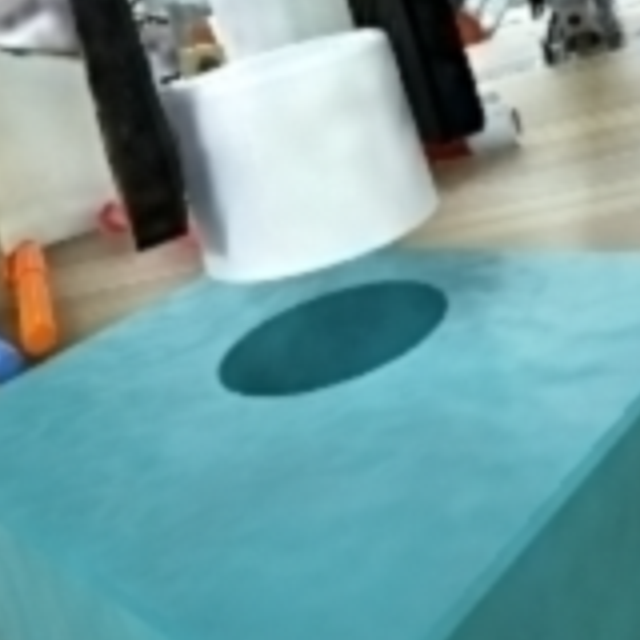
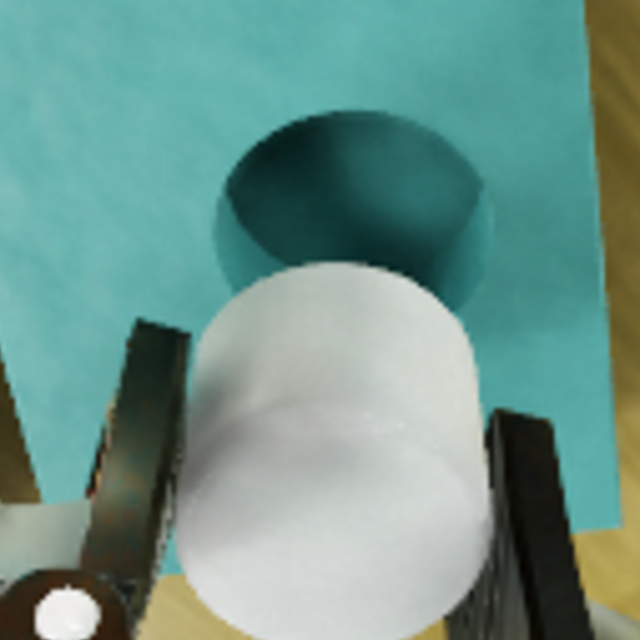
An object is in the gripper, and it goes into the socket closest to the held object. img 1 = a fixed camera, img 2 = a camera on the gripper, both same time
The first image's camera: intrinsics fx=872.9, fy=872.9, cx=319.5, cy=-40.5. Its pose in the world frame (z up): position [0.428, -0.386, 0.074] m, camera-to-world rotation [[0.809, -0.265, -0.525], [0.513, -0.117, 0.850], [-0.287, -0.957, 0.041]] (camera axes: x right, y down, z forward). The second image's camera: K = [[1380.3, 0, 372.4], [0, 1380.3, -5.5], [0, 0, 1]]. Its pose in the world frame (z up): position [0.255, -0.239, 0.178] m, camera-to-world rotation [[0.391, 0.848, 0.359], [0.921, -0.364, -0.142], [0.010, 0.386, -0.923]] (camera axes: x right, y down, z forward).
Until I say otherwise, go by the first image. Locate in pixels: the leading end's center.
(323, 232)

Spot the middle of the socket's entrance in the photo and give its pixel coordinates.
(332, 332)

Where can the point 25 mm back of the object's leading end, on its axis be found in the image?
(275, 64)

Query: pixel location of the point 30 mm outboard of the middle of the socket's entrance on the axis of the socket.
(276, 143)

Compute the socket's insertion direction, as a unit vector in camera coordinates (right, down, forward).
[0.29, 0.96, -0.04]

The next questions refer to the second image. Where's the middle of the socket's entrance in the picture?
(353, 234)

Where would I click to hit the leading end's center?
(334, 382)

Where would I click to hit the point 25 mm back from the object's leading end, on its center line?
(333, 536)

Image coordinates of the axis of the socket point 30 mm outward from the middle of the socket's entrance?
(353, 383)

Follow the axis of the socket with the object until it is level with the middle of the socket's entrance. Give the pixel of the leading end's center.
(336, 298)

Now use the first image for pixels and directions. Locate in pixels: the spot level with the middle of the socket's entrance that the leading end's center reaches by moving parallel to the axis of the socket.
(357, 350)

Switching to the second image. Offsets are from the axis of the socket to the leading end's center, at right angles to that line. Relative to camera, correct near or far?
Near

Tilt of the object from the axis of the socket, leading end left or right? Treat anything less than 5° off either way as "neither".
neither

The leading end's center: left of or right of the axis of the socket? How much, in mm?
left, 2.2 mm

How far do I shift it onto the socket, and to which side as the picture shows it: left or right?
2.2 mm to the right

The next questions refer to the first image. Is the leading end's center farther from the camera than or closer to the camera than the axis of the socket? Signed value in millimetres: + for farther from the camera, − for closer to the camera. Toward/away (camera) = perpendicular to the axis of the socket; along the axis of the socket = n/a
-9.7

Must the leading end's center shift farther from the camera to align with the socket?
yes
